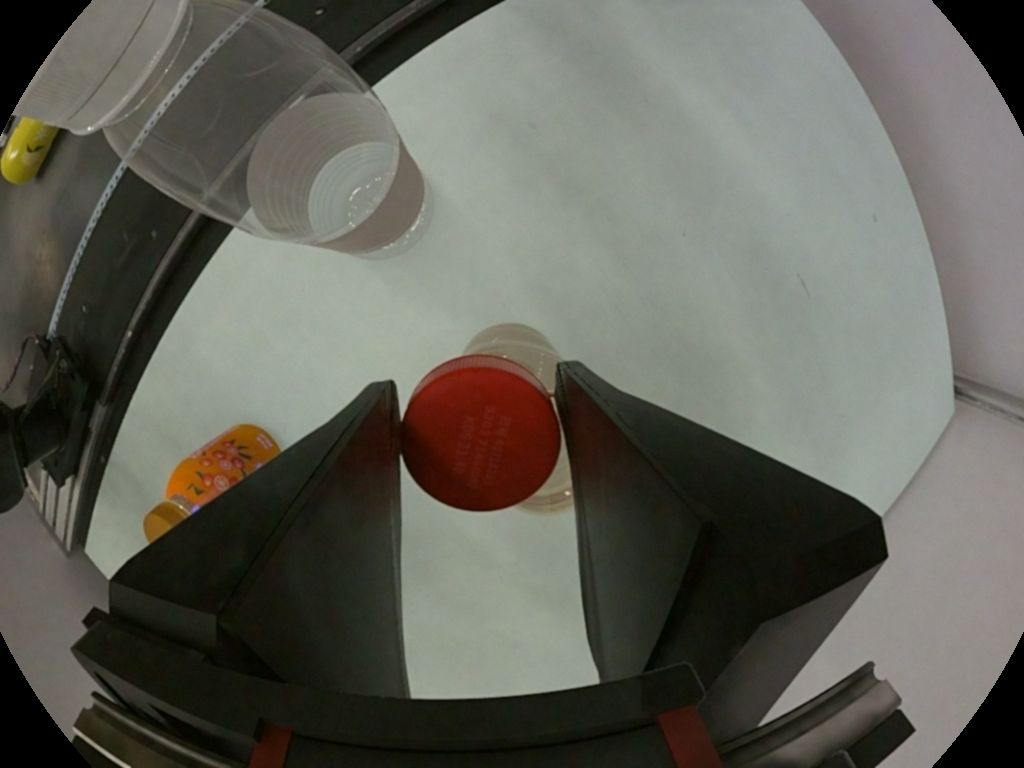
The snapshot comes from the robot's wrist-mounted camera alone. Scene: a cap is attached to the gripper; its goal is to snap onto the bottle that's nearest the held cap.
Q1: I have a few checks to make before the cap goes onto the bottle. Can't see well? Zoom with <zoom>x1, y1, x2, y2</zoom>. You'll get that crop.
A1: <zoom>240, 170, 690, 620</zoom>
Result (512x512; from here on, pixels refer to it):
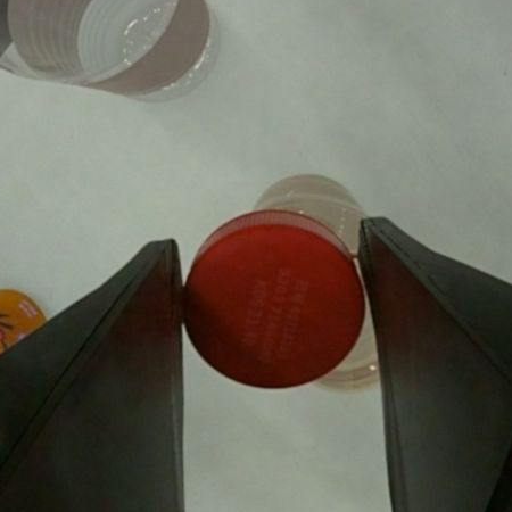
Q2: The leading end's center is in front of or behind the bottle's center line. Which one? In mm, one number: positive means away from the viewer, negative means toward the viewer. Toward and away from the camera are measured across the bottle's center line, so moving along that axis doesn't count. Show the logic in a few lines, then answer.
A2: Leading end at [273, 293], bottle at [353, 340]
Gap along the axis ≈ 6.2 mm
Pushed straight on, it lands at [273, 283]
Its miss has a component of 71.7 px toward the viewer
Scale that way ≈ 3.58 px/mm
Offset = 71.7 / 3.58 = 20.0 mm
So: -20.0
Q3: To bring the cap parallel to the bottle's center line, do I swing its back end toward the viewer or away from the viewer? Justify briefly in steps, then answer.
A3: If it were straight, the cap would be seen about 22° from end-on
It's seen about 25° from end-on
Its back end leans 25 - 22 = 3° away from the viewer, so its leading end points toward the viewer
So: Toward
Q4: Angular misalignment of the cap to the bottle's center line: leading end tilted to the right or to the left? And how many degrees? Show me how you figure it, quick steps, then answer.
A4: Leading end at [273, 293]
10 mm back along its center line: [273, 313]
If it were straight, that would be at [273, 310]
The difference has a component of 0.5 px to the left
At about 4.71 px/mm, that's 0.5 / 4.71 = 0.1 mm
Its back end leans asin(0.1 / 10) = 1° that way, so its leading end points to the right
So: Right, 1°
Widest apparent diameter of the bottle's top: 131 px
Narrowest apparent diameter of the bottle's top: 111 px
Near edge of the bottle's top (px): [342, 280]
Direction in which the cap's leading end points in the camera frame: [-0.07, -0.32, 0.95]
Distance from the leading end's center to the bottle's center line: 26.1 mm
